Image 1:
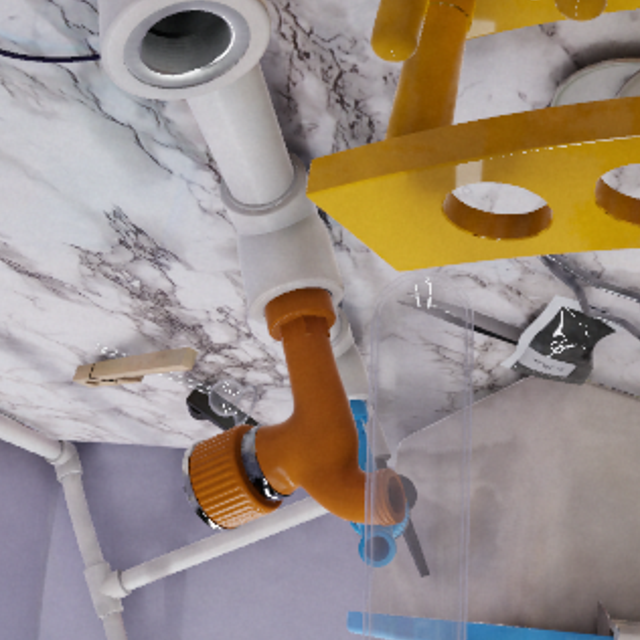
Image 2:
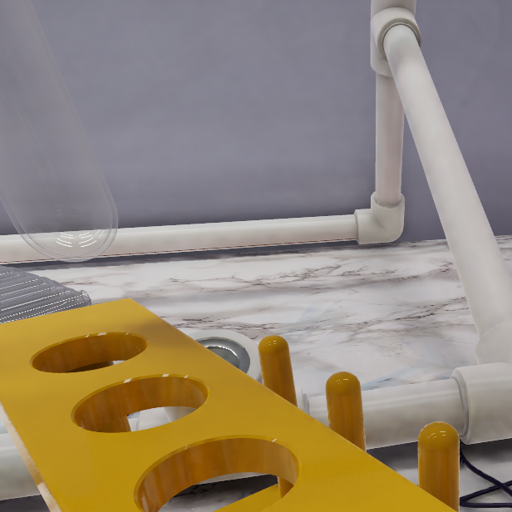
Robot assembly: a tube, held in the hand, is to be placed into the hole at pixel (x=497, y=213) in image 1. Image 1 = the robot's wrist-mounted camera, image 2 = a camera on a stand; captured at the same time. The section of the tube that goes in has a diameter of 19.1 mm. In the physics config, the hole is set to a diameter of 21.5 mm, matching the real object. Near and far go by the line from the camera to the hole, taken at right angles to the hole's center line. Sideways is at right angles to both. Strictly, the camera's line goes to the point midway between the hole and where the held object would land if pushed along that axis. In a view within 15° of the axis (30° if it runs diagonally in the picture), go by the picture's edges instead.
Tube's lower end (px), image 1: (424, 273)
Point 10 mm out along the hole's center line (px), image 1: (492, 254)
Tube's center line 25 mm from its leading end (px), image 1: (420, 396)
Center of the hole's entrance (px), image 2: (91, 351)
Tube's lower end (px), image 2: (86, 258)
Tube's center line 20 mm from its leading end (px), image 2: (41, 161)
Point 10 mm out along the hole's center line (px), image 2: (76, 305)
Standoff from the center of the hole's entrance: 16.6 mm
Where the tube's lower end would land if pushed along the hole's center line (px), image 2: (108, 330)
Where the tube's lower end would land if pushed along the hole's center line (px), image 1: (435, 204)
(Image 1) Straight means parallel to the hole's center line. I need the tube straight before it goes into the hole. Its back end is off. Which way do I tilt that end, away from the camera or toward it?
Toward the camera.
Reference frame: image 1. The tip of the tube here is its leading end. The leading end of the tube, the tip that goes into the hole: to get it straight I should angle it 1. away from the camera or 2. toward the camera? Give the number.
1
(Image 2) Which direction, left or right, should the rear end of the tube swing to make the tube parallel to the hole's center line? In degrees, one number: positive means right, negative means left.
9
